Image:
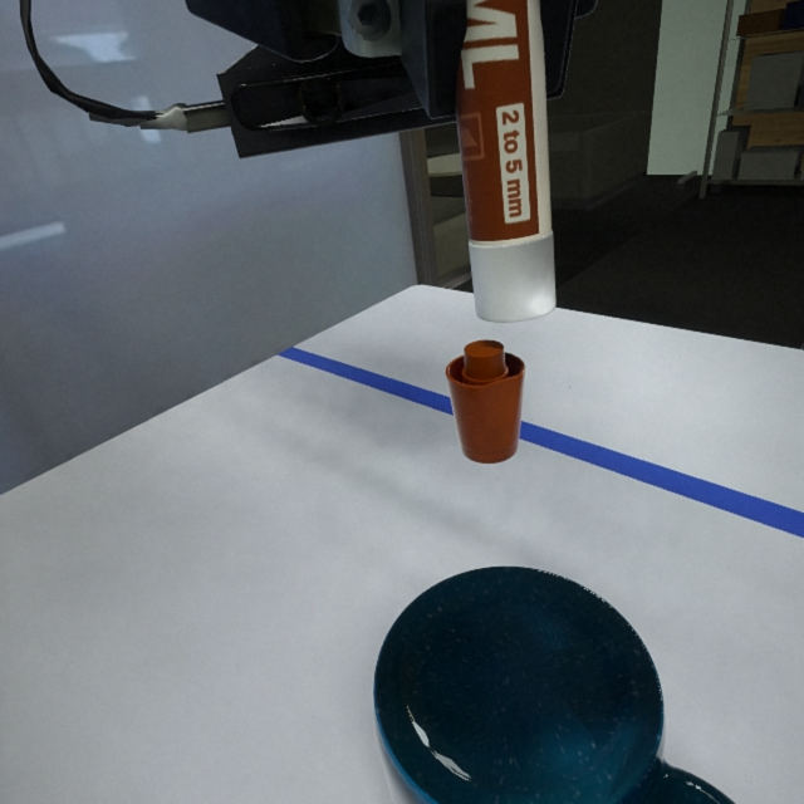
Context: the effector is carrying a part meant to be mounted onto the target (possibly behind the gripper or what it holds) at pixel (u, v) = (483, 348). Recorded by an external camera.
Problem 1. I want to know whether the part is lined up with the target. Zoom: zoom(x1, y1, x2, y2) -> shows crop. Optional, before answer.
zoom(380, 210, 630, 460)
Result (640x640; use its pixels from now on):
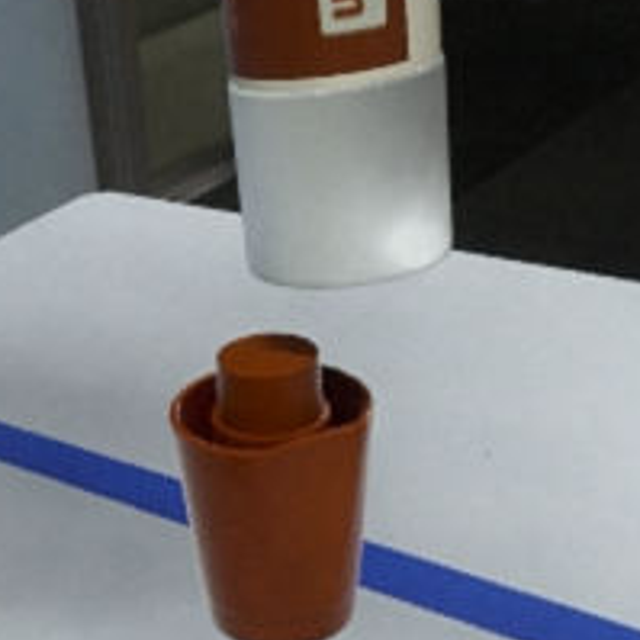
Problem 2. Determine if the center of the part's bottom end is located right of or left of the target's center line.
right
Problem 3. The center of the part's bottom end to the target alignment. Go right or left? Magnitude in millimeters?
left, 7.4 mm
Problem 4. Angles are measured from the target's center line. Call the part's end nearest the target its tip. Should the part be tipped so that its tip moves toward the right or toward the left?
Its tip should move toward the left.
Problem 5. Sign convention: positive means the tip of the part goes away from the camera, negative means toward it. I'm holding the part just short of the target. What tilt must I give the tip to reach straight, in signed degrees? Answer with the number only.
5
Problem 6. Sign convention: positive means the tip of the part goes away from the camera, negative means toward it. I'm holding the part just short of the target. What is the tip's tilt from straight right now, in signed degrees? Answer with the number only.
-5
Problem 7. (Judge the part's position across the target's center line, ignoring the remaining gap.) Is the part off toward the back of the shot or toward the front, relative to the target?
Toward the back
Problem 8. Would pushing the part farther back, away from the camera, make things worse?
Yes
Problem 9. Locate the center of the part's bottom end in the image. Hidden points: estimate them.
[348, 256]
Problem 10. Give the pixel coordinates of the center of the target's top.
[267, 354]
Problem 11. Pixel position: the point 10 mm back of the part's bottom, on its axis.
[340, 144]
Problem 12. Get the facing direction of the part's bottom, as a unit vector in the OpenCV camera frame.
[0.16, 0.89, 0.43]
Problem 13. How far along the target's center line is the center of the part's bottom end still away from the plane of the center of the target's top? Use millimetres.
7.4 mm
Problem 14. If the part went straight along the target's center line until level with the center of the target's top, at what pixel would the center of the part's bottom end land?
[349, 332]
